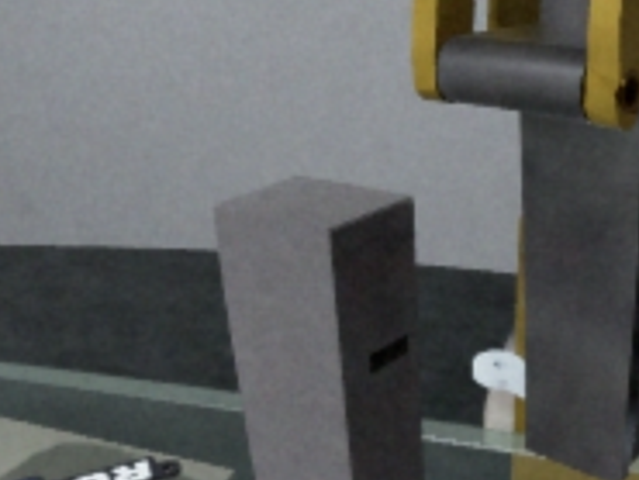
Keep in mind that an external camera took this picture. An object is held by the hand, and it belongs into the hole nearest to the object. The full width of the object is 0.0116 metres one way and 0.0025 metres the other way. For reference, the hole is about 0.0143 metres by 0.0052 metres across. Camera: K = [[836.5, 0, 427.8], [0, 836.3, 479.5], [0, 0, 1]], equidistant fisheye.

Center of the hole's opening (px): [389, 353]
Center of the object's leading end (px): [477, 359]
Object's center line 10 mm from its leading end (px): [515, 377]
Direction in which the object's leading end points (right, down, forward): [-0.79, -0.45, 0.43]
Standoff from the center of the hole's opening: 26.2 mm
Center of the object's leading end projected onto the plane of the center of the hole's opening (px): [388, 330]
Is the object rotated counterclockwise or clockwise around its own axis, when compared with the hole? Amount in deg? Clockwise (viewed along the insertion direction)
Can't tell exactly from this view: somewhere between 12 deg clockwise and 17 deg counterclockwise. A closer look or another angle would help.
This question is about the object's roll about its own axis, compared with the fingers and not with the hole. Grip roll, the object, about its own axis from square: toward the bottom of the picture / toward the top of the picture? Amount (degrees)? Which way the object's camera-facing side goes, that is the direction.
Hard to tell from this view: probably between 19 deg up and 10 deg down. I'd look again from closer, or from another side.
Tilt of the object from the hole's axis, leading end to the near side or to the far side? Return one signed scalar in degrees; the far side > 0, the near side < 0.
-4
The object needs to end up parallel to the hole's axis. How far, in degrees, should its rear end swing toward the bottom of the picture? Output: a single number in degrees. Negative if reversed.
-6
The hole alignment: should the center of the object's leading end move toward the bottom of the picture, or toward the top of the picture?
Down
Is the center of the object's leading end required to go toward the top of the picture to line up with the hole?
No
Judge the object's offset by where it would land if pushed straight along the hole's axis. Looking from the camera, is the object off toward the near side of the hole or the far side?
Near side
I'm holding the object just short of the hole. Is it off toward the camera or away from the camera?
It's off toward the camera.
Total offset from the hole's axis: 6.3 mm
